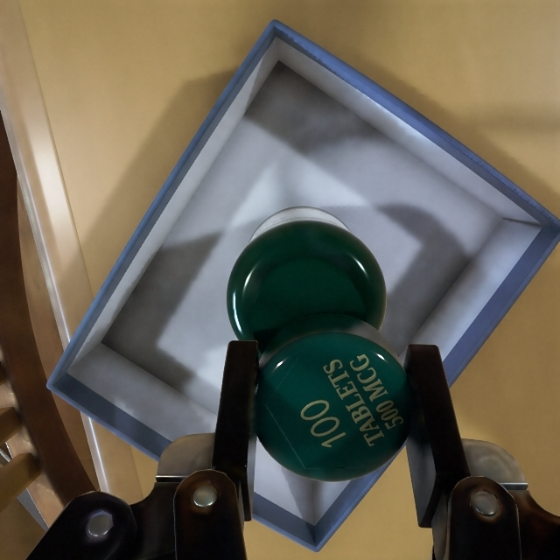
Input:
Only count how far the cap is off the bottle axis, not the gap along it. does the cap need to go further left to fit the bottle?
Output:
yes

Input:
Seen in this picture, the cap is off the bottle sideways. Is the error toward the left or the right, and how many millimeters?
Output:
Toward the right, 3.0 mm

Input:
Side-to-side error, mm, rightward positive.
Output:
3.0 mm

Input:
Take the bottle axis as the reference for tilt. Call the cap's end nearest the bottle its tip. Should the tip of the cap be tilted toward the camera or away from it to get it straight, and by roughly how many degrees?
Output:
Away from the camera, 3°

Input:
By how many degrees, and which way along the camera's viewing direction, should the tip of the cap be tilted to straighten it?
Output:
3° away from the camera

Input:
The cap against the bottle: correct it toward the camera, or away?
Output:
toward the camera

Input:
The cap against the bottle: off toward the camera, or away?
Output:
away
